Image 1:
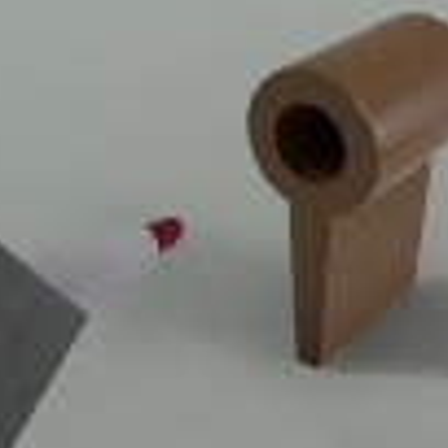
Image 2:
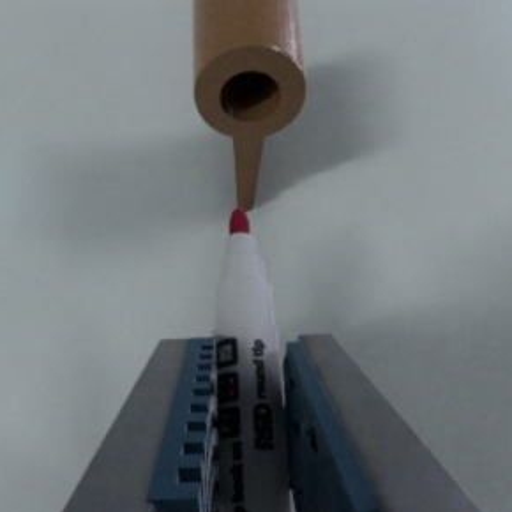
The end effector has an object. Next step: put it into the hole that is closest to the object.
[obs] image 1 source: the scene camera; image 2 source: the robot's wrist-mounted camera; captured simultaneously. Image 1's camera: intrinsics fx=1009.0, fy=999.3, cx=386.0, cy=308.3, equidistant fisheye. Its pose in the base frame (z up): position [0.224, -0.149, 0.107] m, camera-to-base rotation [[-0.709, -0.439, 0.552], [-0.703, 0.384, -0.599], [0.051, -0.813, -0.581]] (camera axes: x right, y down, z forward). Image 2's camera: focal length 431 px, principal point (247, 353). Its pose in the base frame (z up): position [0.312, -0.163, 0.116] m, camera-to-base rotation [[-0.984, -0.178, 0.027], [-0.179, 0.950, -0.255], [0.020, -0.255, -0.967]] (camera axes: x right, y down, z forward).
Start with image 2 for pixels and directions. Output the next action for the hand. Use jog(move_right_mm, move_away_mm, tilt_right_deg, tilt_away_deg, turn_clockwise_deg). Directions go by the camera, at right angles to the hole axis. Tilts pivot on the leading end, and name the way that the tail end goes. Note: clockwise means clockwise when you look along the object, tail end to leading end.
jog(3.6, -2.9, 0, 3, 0)
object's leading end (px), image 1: (181, 223)
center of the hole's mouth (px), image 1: (309, 144)
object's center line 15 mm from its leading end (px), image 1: (100, 269)
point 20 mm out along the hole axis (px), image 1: (221, 198)
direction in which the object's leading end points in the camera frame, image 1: [0.52, -0.43, 0.73]
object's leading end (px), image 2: (238, 209)
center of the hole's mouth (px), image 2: (250, 98)
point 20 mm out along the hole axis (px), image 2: (254, 180)
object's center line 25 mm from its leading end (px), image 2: (244, 323)
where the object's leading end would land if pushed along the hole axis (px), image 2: (234, 110)
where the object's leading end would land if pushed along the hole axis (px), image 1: (290, 156)
